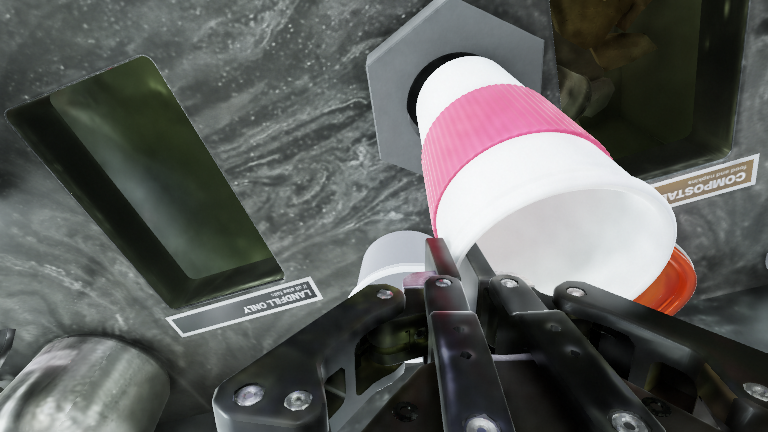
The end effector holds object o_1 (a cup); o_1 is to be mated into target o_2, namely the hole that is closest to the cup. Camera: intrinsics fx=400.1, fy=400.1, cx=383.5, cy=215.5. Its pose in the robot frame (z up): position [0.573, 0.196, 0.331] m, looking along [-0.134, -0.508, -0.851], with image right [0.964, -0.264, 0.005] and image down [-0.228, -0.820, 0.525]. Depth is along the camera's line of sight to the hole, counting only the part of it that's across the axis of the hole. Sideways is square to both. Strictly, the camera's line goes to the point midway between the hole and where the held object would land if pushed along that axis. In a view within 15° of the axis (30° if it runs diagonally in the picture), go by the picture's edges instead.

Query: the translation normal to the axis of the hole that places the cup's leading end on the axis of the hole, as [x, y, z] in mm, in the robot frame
[-4.2, -1.8, 0.0]
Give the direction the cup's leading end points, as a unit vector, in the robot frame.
[-0.04, 0.15, -0.99]
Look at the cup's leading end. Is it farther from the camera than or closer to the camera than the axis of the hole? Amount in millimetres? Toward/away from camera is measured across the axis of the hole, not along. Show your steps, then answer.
Leading end at (463, 104), hole at (456, 104)
Gap along the axis ≈ 9.2 mm
Pushed straight in, it lands at (461, 100)
Its miss has a component of 0.5 px closer to the camera
Scale that way ≈ 1.32 px/mm
Offset = 0.5 / 1.32 = 0.4 mm
Answer: 0.4 mm closer
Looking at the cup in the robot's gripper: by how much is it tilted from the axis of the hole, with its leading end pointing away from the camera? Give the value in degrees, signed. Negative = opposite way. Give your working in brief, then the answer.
If it were straight, the cup would be seen about 20° from end-on
It's seen about 28° from end-on
Its rear end leans 28 - 20 = 8° farther from the camera, so its leading end points closer to the camera
Answer: -8
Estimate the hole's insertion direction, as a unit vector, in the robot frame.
[0.00, 0.00, -1.00]
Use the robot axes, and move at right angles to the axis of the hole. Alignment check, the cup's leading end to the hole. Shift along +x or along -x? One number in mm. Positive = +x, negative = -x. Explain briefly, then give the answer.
Move right ≈ -4.5 mm, along [0.95, 0.32, 0.00]
Move farther from the camera ≈ 0.3 mm, along [0.32, -0.95, 0.00]
x: -4.5 × 0.95 + 0.3 × 0.32 = -4.2 mm
Answer: -4.2
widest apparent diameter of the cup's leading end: 100 px
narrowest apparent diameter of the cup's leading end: 84 px
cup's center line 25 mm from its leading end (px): (472, 120)
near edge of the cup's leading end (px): (441, 65)
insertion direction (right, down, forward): [-0.01, -0.53, 0.85]
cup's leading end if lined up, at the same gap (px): (458, 108)
